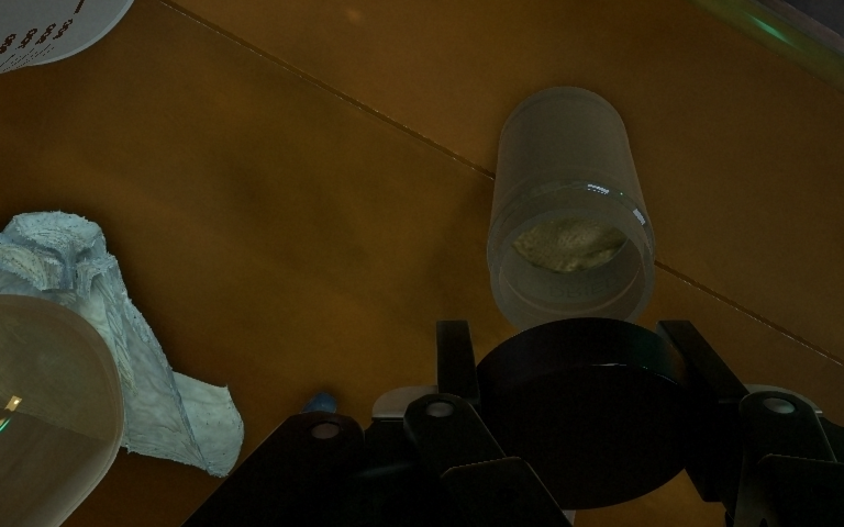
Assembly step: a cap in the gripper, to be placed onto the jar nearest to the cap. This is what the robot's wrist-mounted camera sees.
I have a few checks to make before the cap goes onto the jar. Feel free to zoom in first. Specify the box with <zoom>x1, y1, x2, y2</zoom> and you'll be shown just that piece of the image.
<zoom>384, 67, 844, 527</zoom>
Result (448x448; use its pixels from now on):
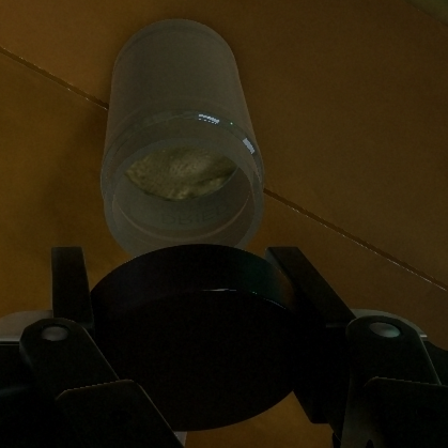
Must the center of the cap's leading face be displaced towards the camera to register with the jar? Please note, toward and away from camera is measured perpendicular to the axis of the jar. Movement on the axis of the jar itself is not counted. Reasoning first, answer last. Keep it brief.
Leading end at [186, 321], jar at [182, 208]
Gap along the axis ≈ 36.7 mm
Pushed straight on, it lands at [179, 224]
Its miss has a component of 16.0 px away from the camera
Scale that way ≈ 3.44 px/mm
Offset = 16.0 / 3.44 = 4.7 mm
Final answer: Yes
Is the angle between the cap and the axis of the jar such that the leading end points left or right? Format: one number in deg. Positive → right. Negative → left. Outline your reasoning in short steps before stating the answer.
Leading end at [186, 321]
10 mm back along its center line: [193, 360]
If it were straight, that would be at [188, 354]
The difference has a component of 5.3 px right
At about 5.23 px/mm, that's 5.3 / 5.23 = 1.0 mm
Its back end leans asin(1.0 / 10) = 6° that way, so its leading end points left
Final answer: -6
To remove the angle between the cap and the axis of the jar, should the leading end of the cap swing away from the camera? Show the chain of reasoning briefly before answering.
If it were straight, the cap would be seen about 40° from end-on
It's seen about 50° from end-on
Its back end leans 50 - 40 = 10° away from the camera, so its leading end points towards the camera
Final answer: Yes
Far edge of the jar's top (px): [187, 272]
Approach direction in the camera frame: [0.13, -0.50, 0.85]
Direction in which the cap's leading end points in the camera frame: [0.00, -0.63, 0.77]
